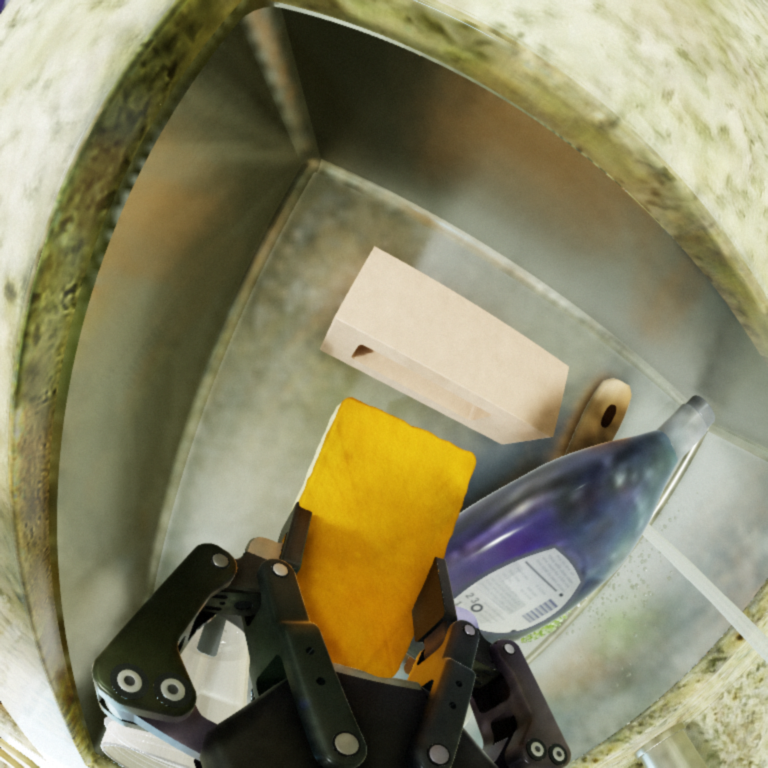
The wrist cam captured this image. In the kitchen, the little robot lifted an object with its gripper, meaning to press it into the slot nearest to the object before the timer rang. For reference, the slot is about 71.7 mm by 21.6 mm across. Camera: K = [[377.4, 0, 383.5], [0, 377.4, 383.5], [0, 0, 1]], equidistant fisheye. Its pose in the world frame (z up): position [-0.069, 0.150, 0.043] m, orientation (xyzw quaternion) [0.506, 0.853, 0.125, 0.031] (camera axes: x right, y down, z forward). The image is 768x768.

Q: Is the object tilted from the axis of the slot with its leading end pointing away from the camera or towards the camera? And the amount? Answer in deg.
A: Away, 1 deg
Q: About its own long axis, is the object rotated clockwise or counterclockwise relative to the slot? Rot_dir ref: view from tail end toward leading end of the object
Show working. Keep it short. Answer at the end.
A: Across its leading end, its midline runs from (345, 396) to (467, 454)
Matched to the slot, that would run from (345, 397) to (468, 454)
So it's rolled about 2° clockwise
Answer: Clockwise
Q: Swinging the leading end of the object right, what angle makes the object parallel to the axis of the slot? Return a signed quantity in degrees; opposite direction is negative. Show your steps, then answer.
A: Leading end at (410, 427)
50 mm back along its center line: (371, 529)
If it were straight, that would be at (367, 528)
The difference has a component of 3.6 px right
At about 2.27 px/mm, that's 3.6 / 2.27 = 1.6 mm
Its tail end leans asin(1.6 / 50) = 2° that way, so its leading end points left
Answer: 2
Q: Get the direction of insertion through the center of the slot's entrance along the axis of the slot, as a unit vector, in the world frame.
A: [-0.87, 0.00, -0.50]
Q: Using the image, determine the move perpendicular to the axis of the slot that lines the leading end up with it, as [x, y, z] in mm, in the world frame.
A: [-0.6, -2.9, 1.1]
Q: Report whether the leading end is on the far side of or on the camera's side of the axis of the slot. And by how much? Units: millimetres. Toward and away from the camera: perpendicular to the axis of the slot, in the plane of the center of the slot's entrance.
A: Far side, 2.0 mm
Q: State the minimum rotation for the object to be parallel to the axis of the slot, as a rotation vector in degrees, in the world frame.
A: [1, 1, -1]
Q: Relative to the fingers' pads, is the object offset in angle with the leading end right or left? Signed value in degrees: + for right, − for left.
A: -1
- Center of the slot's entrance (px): (421, 386)
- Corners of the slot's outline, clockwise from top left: (360, 343), (493, 415), (470, 421), (349, 357)
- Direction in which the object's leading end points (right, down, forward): [0.35, -0.87, 0.34]
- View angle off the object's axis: 75 deg
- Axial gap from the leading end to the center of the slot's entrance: 20.5 mm
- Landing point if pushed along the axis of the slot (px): (425, 389)
